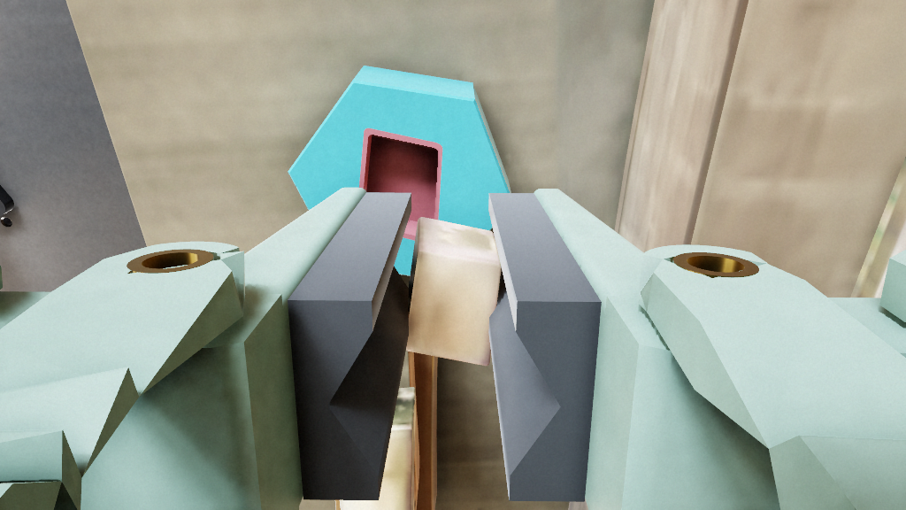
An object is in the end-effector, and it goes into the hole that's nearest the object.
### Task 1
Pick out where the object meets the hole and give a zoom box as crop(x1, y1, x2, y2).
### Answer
crop(240, 80, 590, 430)
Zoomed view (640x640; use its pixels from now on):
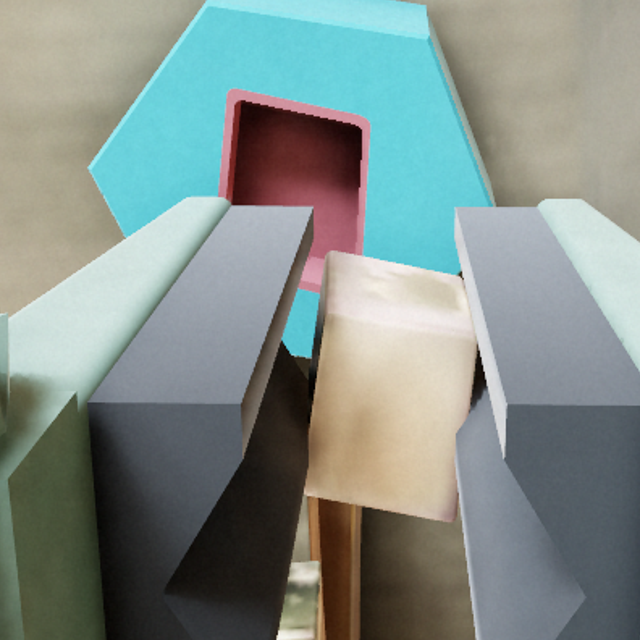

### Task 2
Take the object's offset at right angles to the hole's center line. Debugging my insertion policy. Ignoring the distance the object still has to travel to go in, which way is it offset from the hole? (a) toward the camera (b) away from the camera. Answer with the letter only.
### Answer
b

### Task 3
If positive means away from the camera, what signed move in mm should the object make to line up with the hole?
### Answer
-3.4 mm

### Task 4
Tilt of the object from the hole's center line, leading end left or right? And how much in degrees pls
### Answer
Right, 0.3°

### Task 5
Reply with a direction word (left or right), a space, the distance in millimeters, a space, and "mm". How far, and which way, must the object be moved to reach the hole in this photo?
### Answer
left 11.5 mm

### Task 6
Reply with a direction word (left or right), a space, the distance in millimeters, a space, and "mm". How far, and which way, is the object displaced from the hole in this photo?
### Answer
right 11.5 mm

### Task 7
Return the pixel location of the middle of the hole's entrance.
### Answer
(296, 199)

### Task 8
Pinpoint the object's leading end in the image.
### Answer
(388, 354)

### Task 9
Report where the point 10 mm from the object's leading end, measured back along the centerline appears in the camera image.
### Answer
(388, 408)

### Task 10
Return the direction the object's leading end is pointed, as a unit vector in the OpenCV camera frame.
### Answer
[0.01, -0.45, 0.89]

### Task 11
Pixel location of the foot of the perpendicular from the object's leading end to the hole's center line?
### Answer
(272, 311)

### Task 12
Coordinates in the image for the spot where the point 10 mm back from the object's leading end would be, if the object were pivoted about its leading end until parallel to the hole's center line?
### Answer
(388, 409)

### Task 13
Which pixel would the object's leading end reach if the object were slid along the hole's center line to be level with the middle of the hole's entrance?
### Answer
(389, 236)
